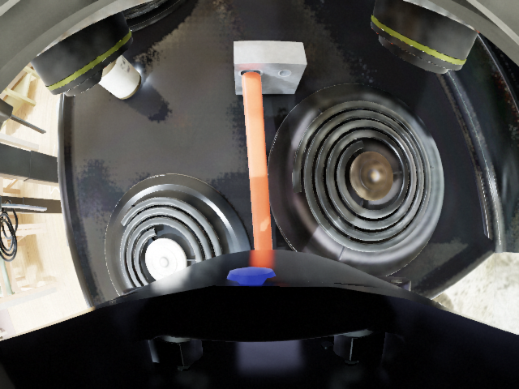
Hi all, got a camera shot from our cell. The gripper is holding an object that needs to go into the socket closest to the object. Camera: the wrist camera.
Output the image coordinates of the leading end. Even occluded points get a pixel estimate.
(250, 73)
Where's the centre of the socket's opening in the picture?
(250, 73)
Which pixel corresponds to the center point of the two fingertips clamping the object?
(266, 278)
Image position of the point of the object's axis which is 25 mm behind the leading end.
(252, 96)
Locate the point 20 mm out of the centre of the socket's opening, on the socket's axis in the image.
(251, 91)
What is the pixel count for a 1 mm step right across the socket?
1.1
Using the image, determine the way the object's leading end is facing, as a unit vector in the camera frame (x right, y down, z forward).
[-0.07, -0.99, 0.09]
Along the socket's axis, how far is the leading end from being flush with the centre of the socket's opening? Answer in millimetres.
1 mm
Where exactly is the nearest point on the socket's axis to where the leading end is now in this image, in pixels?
(250, 74)
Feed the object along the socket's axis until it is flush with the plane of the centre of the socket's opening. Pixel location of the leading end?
(250, 71)
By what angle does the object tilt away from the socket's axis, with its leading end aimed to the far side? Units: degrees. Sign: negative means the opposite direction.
1.1
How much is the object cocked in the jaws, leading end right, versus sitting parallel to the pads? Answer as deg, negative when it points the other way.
-2.1
